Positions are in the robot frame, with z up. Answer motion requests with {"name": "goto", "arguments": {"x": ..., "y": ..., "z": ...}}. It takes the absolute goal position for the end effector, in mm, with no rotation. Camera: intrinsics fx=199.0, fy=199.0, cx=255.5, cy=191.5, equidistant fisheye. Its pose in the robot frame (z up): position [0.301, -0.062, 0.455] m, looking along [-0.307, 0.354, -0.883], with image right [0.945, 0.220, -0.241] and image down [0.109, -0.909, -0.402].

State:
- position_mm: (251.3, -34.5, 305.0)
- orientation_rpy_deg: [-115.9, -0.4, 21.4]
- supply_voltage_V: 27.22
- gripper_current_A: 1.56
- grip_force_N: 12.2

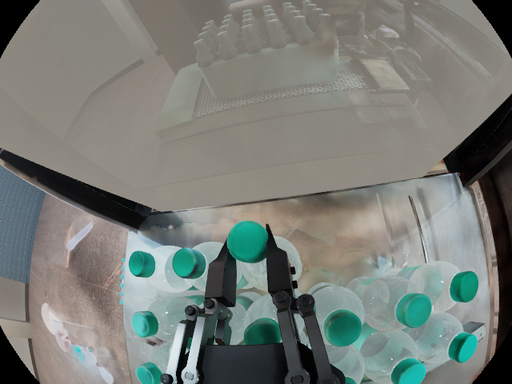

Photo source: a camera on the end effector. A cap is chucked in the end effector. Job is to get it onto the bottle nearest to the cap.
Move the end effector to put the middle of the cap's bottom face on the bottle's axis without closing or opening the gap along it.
{"name": "goto", "arguments": {"x": 254.1, "y": -44.8, "z": 305.0}}
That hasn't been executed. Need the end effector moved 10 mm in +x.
{"name": "goto", "arguments": {"x": 261.3, "y": -34.5, "z": 305.0}}
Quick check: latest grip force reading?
12.2 N
